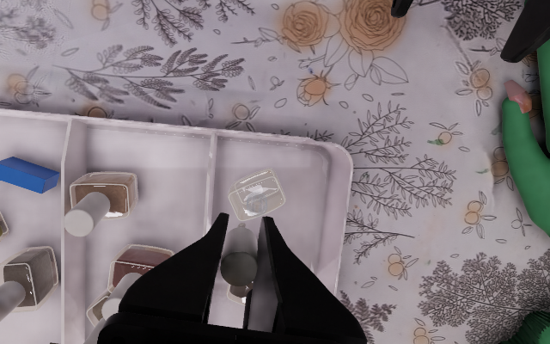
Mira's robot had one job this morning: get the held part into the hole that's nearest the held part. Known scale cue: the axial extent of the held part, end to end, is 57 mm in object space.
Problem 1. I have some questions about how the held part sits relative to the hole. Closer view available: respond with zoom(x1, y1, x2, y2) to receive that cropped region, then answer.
zoom(200, 170, 300, 270)
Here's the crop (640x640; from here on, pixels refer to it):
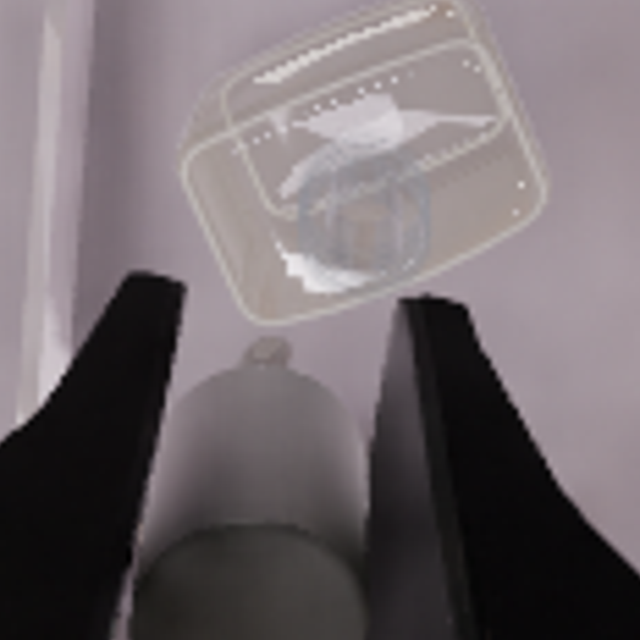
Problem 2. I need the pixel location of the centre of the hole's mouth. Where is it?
(364, 239)
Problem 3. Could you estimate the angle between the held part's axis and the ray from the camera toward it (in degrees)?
18°
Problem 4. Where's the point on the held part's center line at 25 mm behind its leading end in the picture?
(260, 453)
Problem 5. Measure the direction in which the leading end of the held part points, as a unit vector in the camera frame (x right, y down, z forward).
[-0.06, -0.20, 0.98]
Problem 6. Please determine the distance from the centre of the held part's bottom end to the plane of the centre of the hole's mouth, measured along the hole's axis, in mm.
5 mm
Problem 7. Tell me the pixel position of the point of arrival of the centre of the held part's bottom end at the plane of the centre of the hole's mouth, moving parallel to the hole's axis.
(267, 329)
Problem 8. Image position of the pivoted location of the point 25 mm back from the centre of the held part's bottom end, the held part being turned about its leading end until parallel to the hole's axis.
(254, 457)
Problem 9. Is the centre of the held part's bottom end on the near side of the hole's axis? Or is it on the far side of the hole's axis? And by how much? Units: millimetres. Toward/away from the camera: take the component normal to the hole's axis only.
far side, 8 mm
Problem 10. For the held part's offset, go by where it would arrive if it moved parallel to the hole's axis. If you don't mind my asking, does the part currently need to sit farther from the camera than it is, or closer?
closer
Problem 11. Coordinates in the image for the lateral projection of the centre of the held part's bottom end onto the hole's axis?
(364, 254)
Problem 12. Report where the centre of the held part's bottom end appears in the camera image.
(265, 347)
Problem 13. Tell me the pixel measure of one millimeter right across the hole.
11.9
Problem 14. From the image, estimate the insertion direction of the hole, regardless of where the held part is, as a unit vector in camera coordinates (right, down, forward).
[-0.04, -0.21, 0.98]
